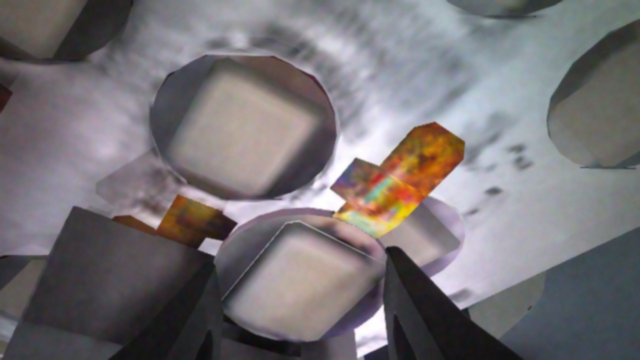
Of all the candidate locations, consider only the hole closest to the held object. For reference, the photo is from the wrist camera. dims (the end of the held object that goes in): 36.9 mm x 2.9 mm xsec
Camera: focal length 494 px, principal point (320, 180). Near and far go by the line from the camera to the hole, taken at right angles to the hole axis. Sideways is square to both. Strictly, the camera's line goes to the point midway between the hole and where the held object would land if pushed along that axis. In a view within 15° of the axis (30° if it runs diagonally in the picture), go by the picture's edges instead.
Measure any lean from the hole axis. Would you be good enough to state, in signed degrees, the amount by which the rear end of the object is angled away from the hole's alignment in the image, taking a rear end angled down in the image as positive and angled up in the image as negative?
-4°
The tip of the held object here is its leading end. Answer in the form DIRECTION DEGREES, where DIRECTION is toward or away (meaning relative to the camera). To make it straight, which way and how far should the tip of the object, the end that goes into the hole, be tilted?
away 3
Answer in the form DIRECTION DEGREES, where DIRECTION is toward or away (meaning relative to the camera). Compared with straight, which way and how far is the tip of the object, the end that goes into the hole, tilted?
toward 3
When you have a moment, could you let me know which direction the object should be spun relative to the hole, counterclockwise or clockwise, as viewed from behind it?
Counterclockwise
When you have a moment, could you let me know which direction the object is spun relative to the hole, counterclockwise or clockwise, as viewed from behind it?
Clockwise
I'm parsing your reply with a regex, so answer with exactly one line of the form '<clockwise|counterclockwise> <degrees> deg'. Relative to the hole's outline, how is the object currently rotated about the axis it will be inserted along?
clockwise 5 deg
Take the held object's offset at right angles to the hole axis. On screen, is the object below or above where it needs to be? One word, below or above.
below
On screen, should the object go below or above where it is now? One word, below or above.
above
